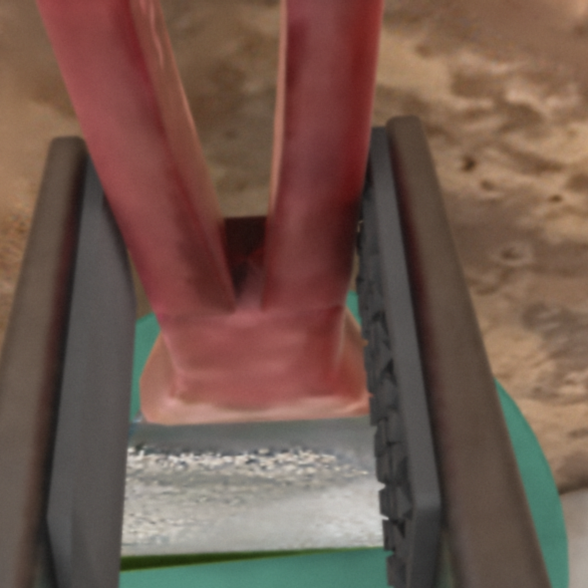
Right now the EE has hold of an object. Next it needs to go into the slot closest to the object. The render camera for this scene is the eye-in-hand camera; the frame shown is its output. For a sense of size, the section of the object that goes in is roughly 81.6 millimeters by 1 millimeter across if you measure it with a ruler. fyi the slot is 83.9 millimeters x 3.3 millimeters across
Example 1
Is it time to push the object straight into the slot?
No. Swing the object's rear end 2° right and 7° down in the image, pivoting on its leading end. Turn it 4° counterclockwise, as seen from its rear end. Then push it straight in.

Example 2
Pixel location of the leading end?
[282, 548]

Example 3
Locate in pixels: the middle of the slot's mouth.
[279, 548]

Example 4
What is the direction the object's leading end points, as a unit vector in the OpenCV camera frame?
[0.07, 0.40, 0.91]

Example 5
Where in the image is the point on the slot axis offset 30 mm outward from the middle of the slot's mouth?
[280, 527]

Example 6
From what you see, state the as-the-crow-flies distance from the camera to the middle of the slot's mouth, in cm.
26.5 cm

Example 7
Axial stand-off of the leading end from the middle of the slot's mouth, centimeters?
Can't tell exactly when looking along the axis: probably 0 to 2.4 cm. A side view would settle it.

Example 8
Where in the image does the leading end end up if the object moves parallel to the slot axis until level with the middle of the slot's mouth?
[282, 548]

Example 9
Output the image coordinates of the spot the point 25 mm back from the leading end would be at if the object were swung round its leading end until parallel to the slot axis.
[282, 530]
